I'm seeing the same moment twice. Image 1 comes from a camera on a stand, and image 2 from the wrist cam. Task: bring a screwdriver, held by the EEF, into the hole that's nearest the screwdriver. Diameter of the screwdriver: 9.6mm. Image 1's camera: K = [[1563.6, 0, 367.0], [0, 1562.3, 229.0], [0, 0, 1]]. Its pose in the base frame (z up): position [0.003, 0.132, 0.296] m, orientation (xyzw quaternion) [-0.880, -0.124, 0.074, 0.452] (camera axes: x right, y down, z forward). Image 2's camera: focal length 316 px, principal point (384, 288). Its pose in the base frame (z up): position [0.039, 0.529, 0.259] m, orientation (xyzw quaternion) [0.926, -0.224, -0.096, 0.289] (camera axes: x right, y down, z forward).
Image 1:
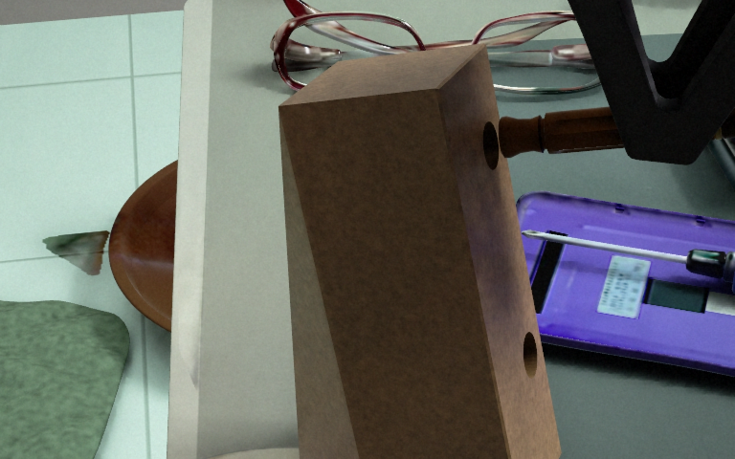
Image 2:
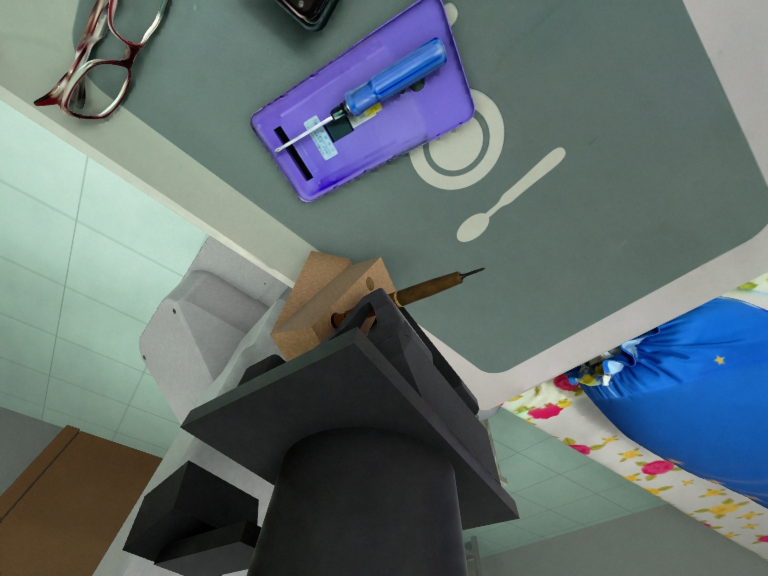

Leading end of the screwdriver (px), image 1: (502, 137)
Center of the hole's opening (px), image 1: (491, 145)
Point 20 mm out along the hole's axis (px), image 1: (576, 137)
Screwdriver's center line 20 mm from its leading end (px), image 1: (590, 129)
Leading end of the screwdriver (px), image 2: (338, 320)
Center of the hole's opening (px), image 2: (336, 320)
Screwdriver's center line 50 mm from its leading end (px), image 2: (402, 297)
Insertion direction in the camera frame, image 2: [-0.84, 0.19, 0.51]
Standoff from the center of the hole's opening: 2.7 mm
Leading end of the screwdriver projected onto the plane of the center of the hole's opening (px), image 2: (335, 321)
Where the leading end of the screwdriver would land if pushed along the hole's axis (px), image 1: (490, 138)
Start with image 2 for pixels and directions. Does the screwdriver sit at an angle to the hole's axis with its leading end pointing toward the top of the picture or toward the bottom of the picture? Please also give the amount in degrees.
Down, 7 deg
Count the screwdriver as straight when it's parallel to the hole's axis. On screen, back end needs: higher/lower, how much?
Lower, 7°
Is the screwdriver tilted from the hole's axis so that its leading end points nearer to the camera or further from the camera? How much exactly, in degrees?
Further, 1 deg
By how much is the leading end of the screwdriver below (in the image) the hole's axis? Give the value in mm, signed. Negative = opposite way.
+0.2
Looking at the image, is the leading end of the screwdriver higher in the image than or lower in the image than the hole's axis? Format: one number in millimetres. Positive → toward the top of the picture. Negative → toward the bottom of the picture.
-0.2
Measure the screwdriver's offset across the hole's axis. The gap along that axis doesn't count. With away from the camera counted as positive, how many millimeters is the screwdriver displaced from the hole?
-1.6 mm
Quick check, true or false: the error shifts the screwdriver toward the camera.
True
